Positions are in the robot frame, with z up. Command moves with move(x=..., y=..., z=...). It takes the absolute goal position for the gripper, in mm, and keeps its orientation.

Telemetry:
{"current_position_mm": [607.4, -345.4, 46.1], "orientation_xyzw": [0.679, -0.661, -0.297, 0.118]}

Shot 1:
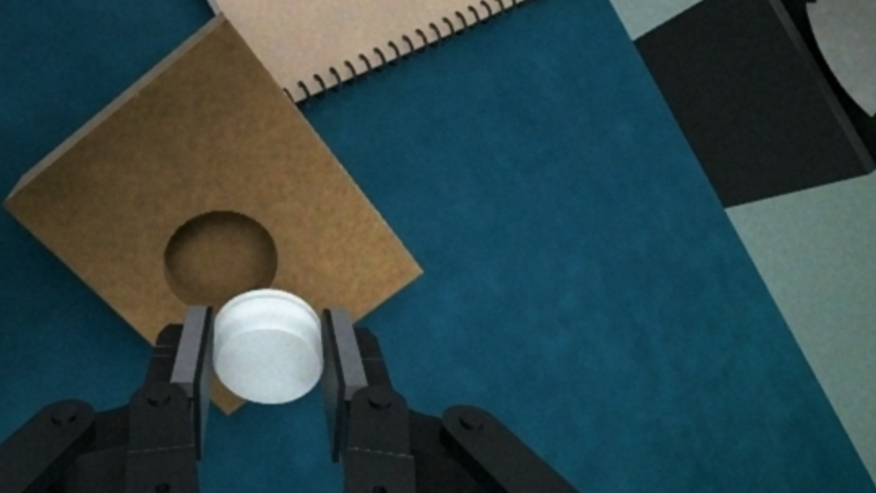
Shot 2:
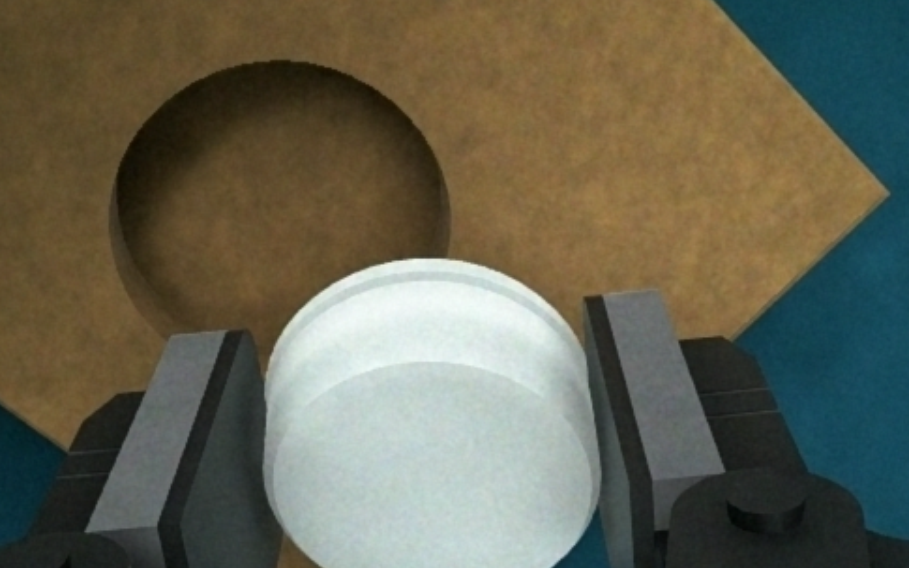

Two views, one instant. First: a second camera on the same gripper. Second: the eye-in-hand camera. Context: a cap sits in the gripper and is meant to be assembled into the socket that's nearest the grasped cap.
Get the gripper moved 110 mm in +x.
move(x=717.4, y=-345.4, z=46.1)
